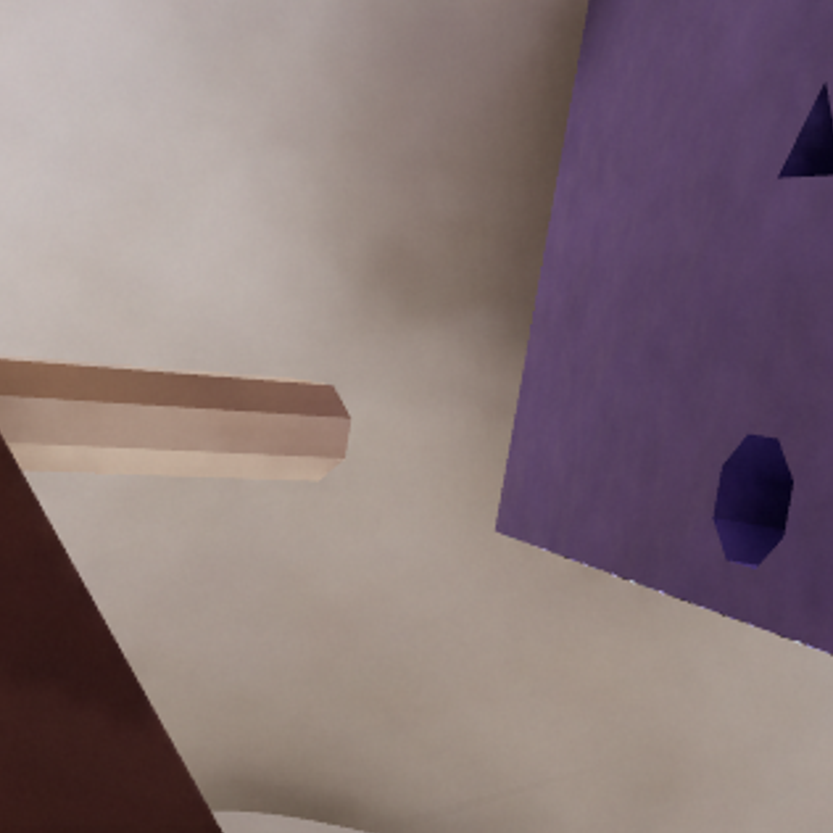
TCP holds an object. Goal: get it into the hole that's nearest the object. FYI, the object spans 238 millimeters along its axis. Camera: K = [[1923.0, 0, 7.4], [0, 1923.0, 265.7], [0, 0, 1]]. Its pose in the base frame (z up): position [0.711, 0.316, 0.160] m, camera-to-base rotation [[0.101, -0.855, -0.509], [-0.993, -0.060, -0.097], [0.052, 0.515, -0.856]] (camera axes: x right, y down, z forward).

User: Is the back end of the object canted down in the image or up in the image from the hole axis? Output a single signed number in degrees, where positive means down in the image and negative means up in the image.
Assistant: +4.1
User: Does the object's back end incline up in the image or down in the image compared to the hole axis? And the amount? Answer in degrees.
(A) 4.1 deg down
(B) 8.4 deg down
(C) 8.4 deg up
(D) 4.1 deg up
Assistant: A
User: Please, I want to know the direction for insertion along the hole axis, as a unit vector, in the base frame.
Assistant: [-0.14, -0.99, 0.00]
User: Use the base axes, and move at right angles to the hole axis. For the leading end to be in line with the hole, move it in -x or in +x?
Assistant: +x
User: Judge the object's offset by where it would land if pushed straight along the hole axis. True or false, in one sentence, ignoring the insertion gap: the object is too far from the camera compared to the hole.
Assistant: True, it is too far from the camera.
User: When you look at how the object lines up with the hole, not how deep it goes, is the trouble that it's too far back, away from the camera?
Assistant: Yes
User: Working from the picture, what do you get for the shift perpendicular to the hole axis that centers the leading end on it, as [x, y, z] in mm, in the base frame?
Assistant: [4.0, -0.6, 5.5]
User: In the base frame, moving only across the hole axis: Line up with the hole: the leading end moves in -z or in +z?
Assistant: +z
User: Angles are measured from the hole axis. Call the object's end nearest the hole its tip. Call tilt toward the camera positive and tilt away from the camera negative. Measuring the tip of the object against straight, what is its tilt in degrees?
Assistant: -32.3°
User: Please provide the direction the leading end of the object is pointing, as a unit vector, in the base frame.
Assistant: [-0.35, -0.80, -0.49]
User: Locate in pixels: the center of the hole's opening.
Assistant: (751, 500)
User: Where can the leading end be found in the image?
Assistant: (310, 429)
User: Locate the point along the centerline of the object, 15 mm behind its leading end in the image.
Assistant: (152, 420)
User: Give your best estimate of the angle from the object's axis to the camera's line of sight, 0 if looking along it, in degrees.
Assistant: 38.7 deg
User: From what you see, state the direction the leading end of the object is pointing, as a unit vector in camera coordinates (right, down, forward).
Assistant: [0.74, 0.09, 0.67]
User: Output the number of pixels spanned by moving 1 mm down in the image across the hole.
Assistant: 15.6
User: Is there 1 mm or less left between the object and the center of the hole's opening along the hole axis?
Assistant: No
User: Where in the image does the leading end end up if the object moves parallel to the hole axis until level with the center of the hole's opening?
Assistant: (695, 496)
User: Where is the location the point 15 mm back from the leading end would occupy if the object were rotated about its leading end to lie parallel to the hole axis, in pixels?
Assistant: (89, 391)
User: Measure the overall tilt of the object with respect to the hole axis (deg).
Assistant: 32.5 deg
